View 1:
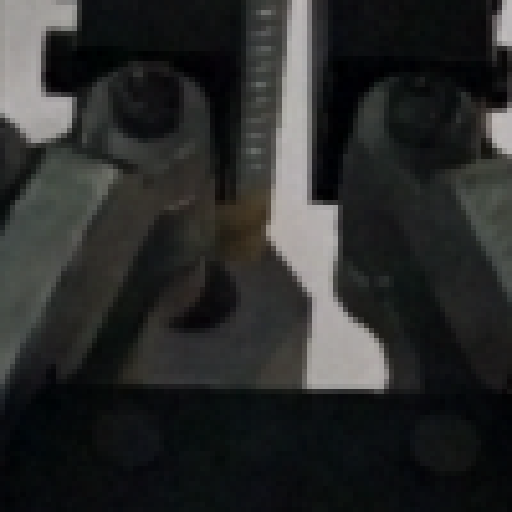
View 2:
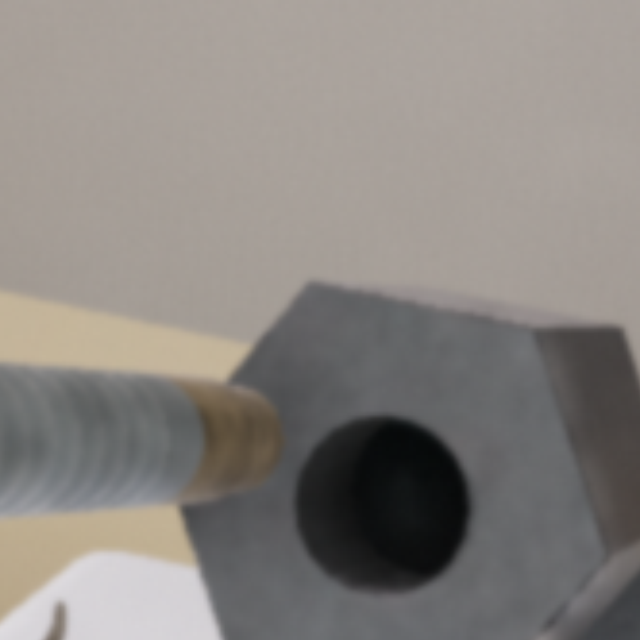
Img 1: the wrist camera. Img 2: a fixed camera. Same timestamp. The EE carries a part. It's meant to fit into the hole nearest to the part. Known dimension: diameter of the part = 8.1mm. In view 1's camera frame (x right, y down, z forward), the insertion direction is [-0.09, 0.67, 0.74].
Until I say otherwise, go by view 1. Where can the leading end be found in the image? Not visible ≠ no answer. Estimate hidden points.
(238, 250)
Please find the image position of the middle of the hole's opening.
(191, 293)
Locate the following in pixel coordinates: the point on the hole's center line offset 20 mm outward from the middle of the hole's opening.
(193, 205)
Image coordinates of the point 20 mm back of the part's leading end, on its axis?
(244, 159)
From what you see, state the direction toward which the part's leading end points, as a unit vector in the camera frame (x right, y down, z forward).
[-0.09, 0.63, 0.77]
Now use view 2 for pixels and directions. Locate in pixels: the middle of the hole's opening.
(381, 505)
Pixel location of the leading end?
(239, 439)
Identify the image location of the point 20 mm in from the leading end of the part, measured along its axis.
(126, 440)
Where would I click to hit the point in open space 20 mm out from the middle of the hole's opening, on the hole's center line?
(297, 528)
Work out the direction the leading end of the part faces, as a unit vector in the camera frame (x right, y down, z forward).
[0.15, 0.03, 0.99]
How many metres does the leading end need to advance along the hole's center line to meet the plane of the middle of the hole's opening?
0.016 m
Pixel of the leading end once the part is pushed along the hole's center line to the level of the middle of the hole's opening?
(312, 429)
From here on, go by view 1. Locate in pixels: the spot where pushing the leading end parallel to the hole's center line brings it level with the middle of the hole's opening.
(235, 320)
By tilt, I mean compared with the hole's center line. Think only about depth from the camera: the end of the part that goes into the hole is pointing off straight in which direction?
Away from the camera
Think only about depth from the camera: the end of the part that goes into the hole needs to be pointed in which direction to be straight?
Toward the camera
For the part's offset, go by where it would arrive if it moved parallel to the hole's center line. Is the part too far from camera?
No
